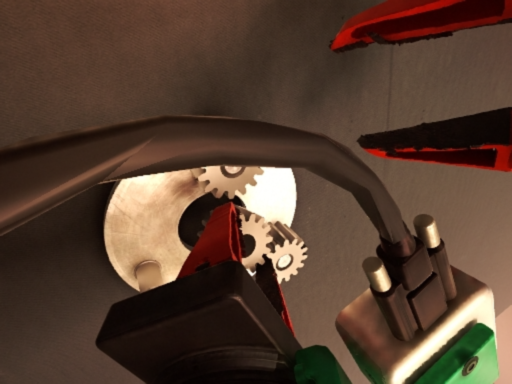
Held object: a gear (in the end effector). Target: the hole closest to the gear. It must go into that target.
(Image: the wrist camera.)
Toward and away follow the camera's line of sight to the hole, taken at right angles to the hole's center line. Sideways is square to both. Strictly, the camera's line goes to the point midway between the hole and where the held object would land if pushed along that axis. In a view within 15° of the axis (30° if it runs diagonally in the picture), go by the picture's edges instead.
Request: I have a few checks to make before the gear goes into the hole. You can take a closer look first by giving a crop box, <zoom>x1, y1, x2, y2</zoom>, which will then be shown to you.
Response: <zoom>150, 160, 310, 320</zoom>
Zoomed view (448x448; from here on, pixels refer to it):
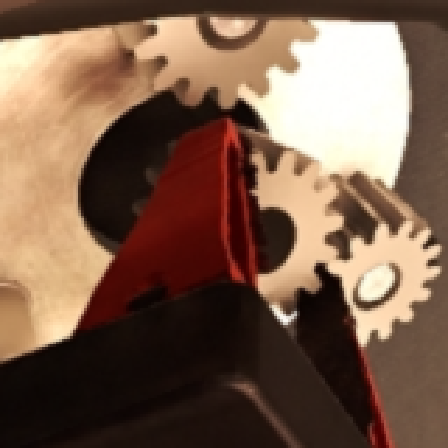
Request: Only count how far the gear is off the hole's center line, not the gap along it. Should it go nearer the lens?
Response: Yes
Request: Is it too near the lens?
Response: No
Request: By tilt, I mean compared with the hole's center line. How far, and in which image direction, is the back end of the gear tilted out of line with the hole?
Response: 11° to the right
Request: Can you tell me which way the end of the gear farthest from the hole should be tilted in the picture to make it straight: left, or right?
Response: Left
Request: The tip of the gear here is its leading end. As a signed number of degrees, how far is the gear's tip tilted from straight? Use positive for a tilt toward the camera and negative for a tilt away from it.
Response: -9°
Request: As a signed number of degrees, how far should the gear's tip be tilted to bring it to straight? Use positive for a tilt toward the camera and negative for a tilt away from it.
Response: +9°
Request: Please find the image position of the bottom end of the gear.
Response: (213, 205)
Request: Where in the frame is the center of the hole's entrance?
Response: (180, 179)
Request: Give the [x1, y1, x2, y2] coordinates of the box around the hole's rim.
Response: [80, 87, 271, 263]
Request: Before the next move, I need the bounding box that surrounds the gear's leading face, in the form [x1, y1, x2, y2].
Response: [132, 121, 286, 287]
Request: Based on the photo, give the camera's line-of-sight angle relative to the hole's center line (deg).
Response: 38
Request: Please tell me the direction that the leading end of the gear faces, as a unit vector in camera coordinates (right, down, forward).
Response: [-0.54, -0.19, 0.82]
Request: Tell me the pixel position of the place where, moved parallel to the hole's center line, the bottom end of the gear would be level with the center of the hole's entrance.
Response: (199, 185)
